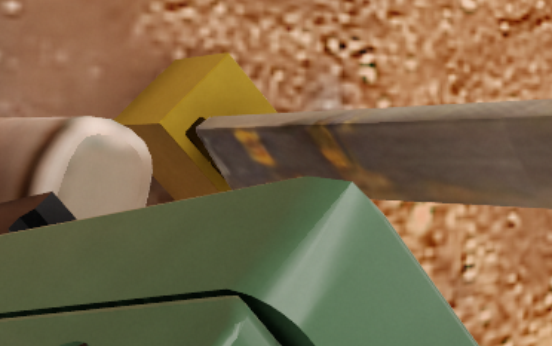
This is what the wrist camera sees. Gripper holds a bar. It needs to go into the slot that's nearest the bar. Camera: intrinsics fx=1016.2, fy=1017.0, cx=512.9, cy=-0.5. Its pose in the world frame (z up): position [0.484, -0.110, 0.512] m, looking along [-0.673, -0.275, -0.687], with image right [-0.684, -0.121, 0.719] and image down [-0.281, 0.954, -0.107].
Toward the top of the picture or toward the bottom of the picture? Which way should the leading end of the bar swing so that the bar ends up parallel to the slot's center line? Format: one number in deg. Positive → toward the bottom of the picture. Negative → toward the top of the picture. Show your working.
Leading end at (223, 154)
50 mm back along its center line: (332, 154)
If it were straight, that would be at (336, 154)
The difference has a component of 0.6 px toward the bottom of the picture
At about 4.4 px/mm, that's 0.6 / 4.4 = 0.1 mm
Its rear end leans asin(0.1 / 50) = 0° that way
=> 0
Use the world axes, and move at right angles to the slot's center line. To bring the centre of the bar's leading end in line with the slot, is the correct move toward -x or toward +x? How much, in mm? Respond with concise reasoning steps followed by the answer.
Move toward the bottom of the picture ≈ -0.4 mm, along [-0.18, 0.98, 0.00]
Move further from the camera ≈ -0.6 mm, along [-0.98, -0.18, 0.00]
x: -0.4 × -0.18 + -0.6 × -0.98 = 0.7 mm
=> 0.7 mm +x
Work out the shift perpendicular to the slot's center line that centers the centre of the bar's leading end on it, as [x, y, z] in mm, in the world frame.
[0.6, -0.3, 0.0]
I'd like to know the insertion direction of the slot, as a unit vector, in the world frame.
[0.00, 0.00, -1.00]
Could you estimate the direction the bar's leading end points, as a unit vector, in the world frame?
[-0.02, -0.01, -1.00]
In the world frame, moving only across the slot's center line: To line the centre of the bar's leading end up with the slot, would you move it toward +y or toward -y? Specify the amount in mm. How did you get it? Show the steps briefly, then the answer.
Move toward the bottom of the picture ≈ -0.4 mm, along [-0.18, 0.98, 0.00]
Move further from the camera ≈ -0.6 mm, along [-0.98, -0.18, 0.00]
y: -0.4 × 0.98 + -0.6 × -0.18 = -0.3 mm
=> 0.3 mm -y
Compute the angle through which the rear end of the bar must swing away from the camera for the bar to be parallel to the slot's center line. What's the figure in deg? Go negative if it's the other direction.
1
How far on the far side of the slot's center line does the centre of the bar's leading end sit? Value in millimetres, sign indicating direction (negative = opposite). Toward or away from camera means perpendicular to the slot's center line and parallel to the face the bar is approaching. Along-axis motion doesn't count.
0.6
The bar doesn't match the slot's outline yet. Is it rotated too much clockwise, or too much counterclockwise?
It's rotated too much clockwise.
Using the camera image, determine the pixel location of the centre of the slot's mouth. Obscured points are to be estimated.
(218, 153)
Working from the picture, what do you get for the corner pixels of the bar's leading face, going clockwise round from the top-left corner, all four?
(194, 128), (212, 115), (251, 179), (234, 194)
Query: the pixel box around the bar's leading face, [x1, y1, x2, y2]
[194, 115, 251, 194]
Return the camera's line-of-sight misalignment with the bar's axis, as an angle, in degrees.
29
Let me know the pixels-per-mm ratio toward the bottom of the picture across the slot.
3.8
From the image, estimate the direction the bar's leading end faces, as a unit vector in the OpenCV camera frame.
[-0.70, 0.11, 0.70]
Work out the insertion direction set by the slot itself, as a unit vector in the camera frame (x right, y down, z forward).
[-0.72, 0.11, 0.69]
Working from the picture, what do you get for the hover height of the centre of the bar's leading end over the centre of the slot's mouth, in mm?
1.8
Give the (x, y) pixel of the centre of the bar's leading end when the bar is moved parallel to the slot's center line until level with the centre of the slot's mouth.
(219, 154)
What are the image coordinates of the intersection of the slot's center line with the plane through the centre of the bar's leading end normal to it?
(221, 153)
